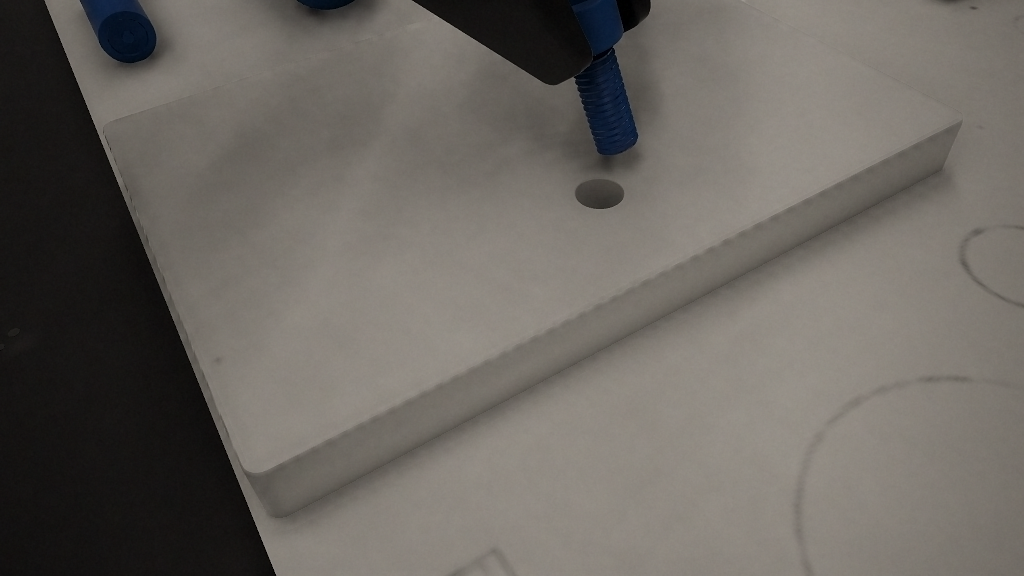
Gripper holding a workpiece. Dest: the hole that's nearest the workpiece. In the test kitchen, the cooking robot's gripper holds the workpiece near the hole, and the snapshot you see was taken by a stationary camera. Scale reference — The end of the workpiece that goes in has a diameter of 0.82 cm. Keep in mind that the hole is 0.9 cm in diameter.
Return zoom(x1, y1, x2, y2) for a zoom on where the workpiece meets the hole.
zoom(460, 0, 770, 310)
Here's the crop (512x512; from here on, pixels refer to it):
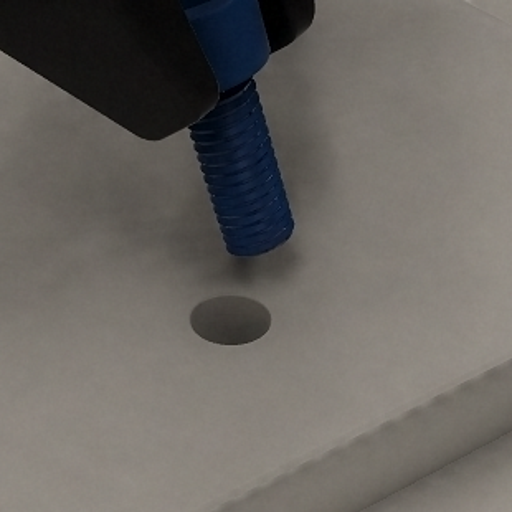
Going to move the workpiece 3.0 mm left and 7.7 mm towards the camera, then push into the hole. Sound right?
Not yet. Tilt the workpiece's back end 17° right and 6° towards the camera, pivoting on its leading end. Then make that move, and guide it straight in.
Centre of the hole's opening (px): (230,318)
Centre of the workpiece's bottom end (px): (260,238)
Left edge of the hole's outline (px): (190,317)
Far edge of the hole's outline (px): (231,293)
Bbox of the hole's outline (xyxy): [190, 293, 270, 344]
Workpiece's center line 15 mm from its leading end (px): (226,119)
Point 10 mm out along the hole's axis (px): (233,245)
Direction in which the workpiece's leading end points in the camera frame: [0.33, 0.74, 0.58]
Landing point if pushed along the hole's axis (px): (258,277)
